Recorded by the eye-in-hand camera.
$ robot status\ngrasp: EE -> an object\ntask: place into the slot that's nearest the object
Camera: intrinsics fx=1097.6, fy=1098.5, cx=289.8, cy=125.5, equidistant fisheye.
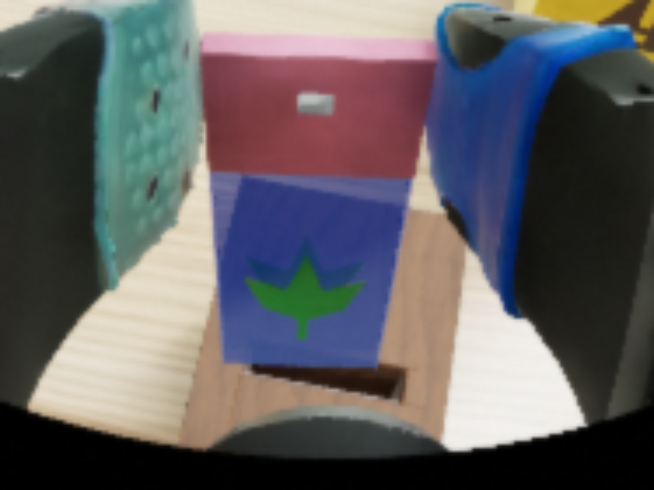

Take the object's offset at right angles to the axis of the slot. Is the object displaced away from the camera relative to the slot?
No
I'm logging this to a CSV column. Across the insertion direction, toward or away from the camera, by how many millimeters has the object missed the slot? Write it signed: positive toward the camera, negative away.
4.5
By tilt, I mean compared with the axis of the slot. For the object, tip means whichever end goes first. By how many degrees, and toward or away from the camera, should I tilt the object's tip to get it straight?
6 degrees, away from the camera.
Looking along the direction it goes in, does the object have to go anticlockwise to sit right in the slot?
No
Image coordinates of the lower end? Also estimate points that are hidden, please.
[300, 358]
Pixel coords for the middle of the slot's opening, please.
[324, 371]
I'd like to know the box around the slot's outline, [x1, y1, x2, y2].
[242, 339, 406, 402]
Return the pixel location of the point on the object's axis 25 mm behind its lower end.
[304, 282]
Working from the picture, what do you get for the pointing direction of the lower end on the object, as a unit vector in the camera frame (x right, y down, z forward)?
[-0.02, 0.62, 0.78]
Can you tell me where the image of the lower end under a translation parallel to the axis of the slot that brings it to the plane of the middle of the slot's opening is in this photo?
[294, 388]
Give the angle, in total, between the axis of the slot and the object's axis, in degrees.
7
